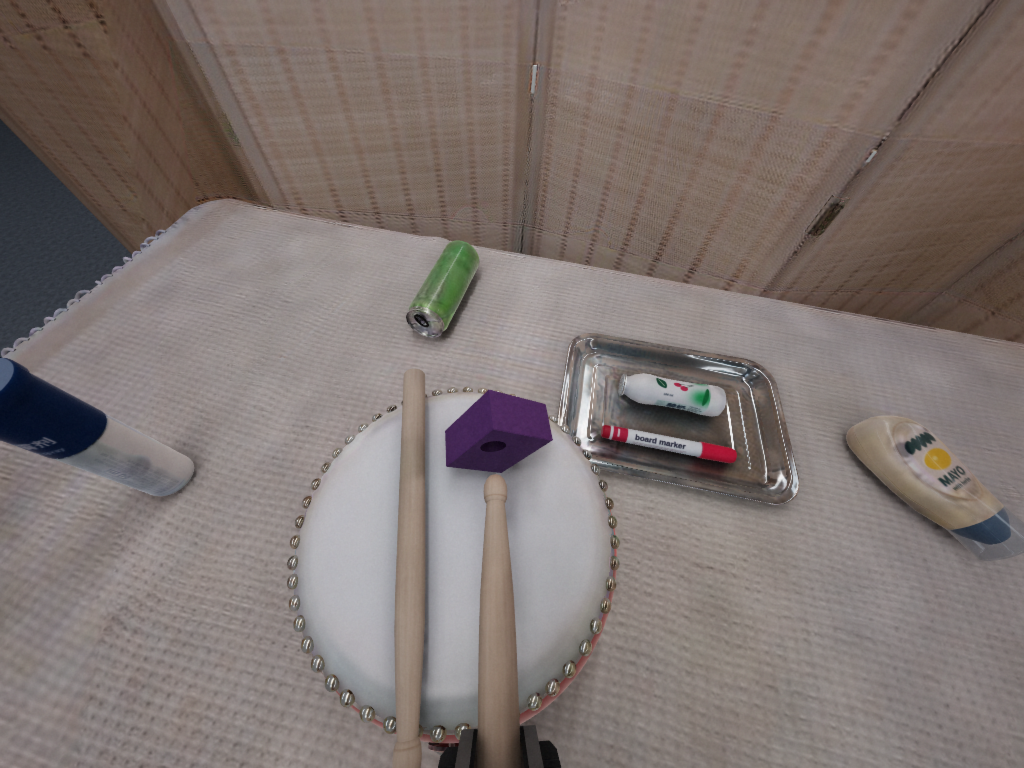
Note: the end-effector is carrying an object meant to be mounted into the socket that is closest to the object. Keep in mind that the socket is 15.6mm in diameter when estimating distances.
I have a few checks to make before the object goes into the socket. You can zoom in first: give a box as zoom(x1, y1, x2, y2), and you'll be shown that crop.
zoom(400, 420, 560, 580)
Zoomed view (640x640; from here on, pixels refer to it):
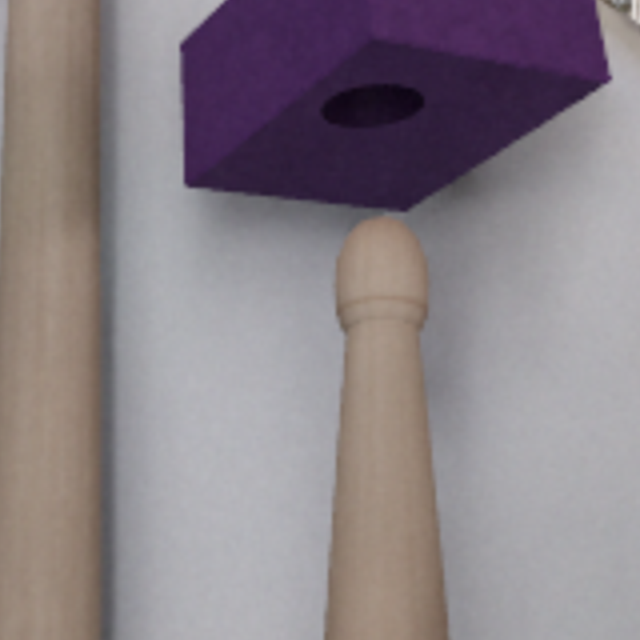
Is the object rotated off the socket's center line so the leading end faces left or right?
right
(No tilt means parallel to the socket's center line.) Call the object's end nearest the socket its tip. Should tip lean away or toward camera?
toward
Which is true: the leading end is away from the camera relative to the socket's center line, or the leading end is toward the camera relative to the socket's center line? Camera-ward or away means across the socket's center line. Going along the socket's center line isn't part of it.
away
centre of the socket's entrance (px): (372, 106)
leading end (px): (380, 220)
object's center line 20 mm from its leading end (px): (383, 357)
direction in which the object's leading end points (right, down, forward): [-0.04, -0.79, 0.61]
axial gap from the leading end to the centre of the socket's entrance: 16.7 mm
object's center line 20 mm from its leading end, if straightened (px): (395, 359)
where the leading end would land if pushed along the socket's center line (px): (369, 113)
